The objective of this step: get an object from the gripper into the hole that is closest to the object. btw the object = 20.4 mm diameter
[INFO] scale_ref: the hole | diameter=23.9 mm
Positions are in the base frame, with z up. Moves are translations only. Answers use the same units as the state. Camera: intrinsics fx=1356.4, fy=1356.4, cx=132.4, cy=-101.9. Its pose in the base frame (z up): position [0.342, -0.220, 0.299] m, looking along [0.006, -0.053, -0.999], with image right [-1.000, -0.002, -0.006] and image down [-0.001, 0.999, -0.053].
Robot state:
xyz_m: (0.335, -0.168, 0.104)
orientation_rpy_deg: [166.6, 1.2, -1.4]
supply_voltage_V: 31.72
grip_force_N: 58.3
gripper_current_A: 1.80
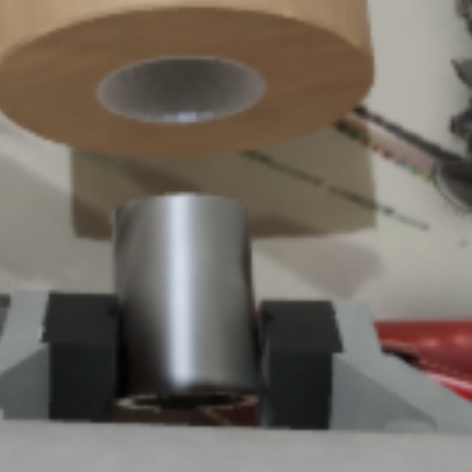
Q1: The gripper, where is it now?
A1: (0.335, -0.168, 0.104)
